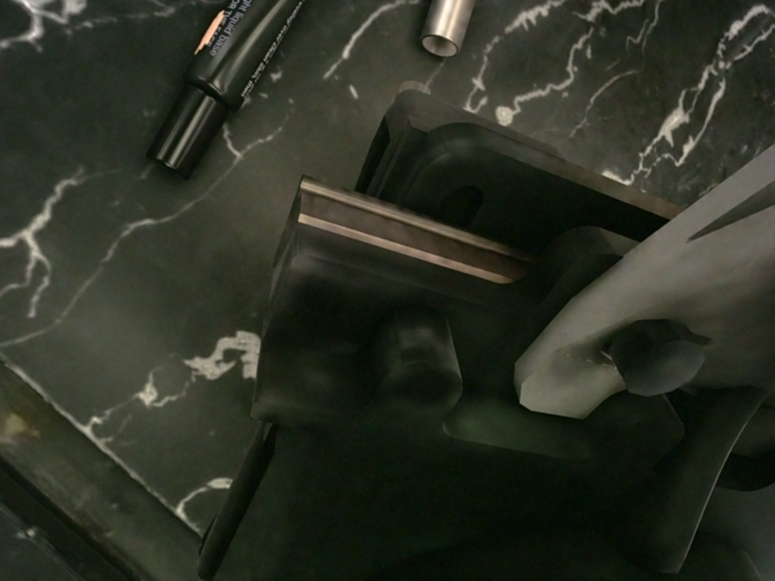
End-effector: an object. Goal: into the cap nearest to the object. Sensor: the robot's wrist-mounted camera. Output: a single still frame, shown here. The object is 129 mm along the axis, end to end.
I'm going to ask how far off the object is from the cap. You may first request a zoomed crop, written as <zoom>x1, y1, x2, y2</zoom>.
<zoom>390, 10, 500, 120</zoom>
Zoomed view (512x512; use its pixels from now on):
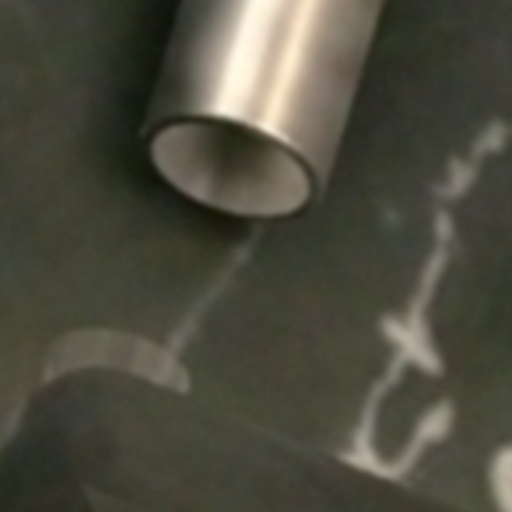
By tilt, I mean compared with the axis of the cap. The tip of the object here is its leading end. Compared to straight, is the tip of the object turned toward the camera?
No
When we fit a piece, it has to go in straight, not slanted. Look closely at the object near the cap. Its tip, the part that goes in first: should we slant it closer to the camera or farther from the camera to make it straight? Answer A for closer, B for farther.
A
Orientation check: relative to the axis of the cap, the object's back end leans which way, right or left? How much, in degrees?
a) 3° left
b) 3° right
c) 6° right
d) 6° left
b
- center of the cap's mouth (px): (230, 170)
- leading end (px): (118, 369)
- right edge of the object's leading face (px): (188, 388)
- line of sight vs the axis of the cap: 64°
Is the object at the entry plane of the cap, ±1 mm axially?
no
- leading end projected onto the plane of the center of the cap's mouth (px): (184, 153)
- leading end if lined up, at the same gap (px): (164, 385)
